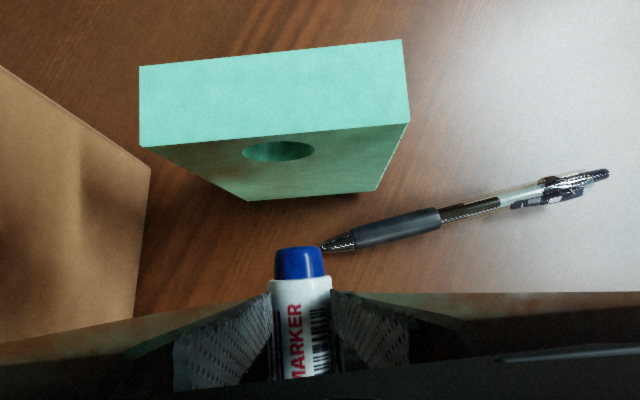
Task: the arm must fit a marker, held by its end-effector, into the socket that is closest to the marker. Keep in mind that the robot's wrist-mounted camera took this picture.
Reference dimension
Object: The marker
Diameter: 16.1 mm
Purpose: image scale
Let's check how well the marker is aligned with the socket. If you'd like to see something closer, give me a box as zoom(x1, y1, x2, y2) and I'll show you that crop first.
zoom(120, 60, 460, 400)
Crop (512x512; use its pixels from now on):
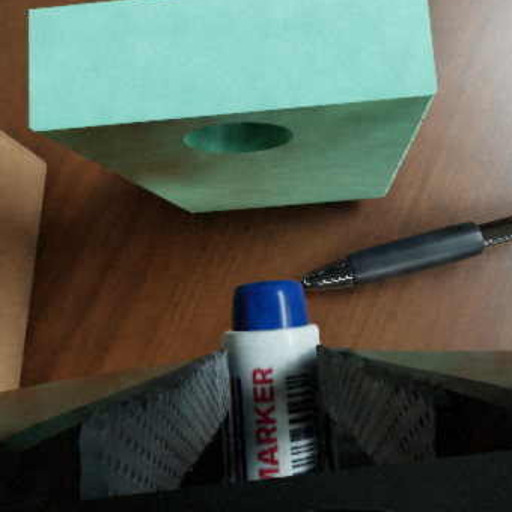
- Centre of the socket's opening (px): (239, 139)
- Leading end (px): (267, 281)
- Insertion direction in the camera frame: [-0.07, -0.99, 0.14]
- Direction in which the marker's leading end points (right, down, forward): [-0.08, -0.99, 0.15]

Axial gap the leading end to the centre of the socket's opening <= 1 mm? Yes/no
No
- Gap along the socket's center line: 24.6 mm
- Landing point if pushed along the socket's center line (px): (258, 141)

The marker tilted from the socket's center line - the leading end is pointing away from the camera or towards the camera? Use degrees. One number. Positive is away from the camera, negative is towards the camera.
1

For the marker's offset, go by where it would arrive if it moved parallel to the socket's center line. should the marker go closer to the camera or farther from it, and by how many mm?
closer to the camera, 2.0 mm

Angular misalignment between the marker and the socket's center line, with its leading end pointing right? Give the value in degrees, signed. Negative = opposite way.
0
